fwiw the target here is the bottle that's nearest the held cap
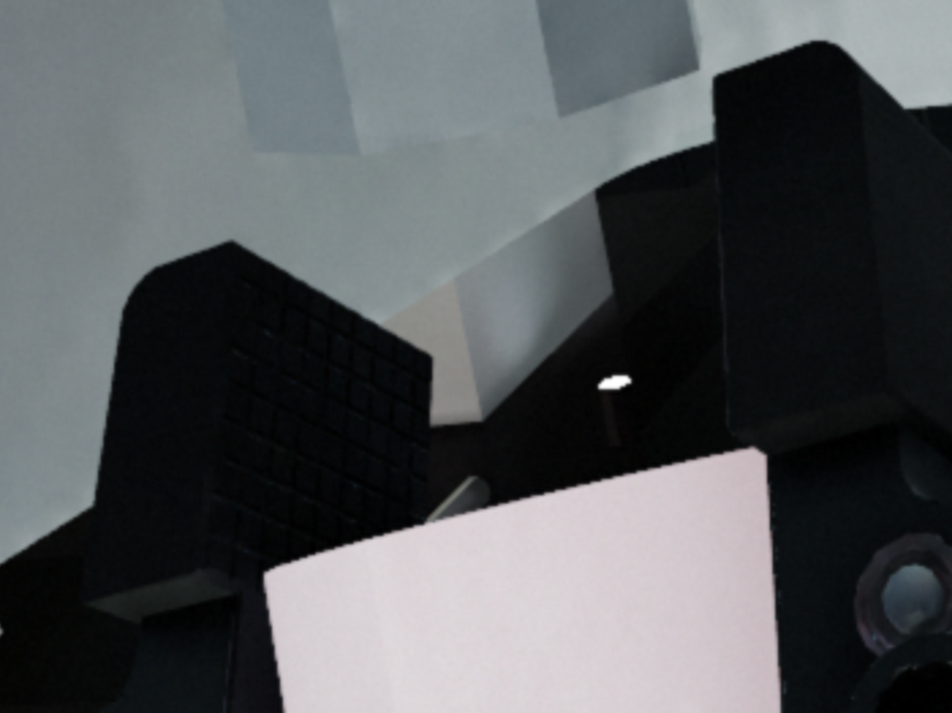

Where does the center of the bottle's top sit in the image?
(486, 95)
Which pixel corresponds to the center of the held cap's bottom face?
(568, 502)
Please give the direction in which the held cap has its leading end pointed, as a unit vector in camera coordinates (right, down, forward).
[-0.23, -0.93, 0.29]
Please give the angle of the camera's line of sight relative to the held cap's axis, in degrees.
88
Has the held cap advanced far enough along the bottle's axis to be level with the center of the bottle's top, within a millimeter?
no
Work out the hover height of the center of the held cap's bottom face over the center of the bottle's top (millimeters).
19.6
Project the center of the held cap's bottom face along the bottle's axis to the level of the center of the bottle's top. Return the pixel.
(492, 119)
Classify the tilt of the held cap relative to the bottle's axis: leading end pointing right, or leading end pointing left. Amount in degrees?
0°
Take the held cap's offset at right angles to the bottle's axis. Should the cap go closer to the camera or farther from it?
Farther
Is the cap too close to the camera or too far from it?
Too close
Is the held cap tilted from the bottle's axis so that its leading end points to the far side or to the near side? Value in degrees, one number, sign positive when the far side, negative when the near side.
22
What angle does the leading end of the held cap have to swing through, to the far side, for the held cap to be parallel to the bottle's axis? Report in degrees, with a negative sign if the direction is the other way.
-22
